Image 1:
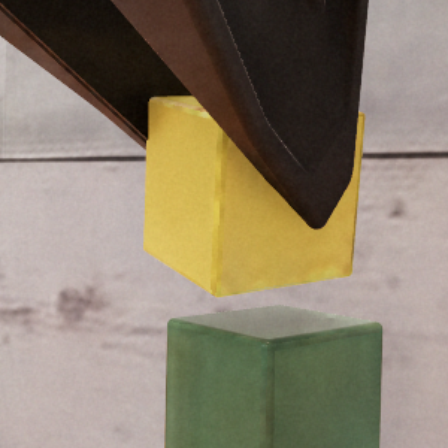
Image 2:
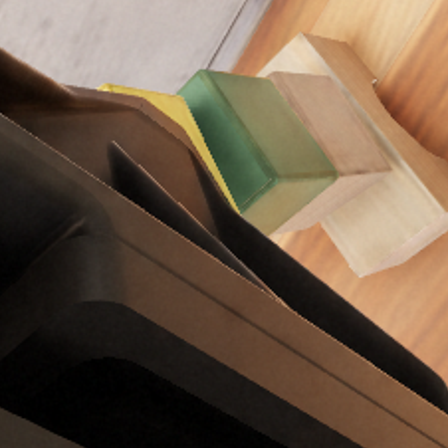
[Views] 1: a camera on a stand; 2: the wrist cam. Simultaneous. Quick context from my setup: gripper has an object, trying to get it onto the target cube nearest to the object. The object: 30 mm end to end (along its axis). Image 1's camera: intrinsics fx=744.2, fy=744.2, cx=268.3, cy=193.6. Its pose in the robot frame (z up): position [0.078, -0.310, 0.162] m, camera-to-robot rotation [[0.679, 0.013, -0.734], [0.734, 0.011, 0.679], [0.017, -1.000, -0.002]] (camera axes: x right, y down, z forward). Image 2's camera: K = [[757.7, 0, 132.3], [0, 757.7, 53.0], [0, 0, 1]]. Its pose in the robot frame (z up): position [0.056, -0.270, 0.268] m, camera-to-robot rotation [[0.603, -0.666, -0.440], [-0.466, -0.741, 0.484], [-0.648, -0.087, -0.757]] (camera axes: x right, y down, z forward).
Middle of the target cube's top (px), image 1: (274, 319)
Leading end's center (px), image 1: (245, 264)
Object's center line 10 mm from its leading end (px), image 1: (248, 211)
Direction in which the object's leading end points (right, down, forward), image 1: [-0.06, 0.98, 0.20]
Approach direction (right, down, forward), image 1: [-0.02, 1.00, 0.00]
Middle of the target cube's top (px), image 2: (192, 162)
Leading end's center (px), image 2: (155, 191)
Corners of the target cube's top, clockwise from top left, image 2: (199, 64), (278, 181), (184, 262), (119, 147)
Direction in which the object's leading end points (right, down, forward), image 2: [0.48, 0.12, 0.87]
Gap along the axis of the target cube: 10.0 mm
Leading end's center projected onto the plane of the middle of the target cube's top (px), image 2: (185, 189)
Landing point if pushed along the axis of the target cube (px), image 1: (244, 317)
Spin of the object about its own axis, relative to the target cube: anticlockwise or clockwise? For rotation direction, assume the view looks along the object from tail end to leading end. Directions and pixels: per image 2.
Clockwise
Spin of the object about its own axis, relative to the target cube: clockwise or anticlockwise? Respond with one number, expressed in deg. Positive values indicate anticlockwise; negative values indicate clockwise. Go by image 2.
-9
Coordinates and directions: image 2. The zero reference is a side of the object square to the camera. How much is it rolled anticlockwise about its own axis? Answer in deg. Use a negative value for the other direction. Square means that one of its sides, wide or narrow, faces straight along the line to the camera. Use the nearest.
+22
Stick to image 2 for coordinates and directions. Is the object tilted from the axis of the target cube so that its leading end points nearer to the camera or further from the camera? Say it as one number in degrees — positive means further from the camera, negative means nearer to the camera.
+12
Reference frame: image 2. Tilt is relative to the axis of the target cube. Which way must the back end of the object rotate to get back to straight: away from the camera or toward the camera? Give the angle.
Away from the camera, 12°
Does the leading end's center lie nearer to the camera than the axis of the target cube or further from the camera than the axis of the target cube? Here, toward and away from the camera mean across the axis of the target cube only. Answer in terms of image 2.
Further
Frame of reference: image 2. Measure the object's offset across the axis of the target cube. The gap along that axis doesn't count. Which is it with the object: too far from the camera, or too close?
Too far from the camera, 2.2 mm.
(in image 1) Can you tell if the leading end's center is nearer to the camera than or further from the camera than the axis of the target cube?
Further
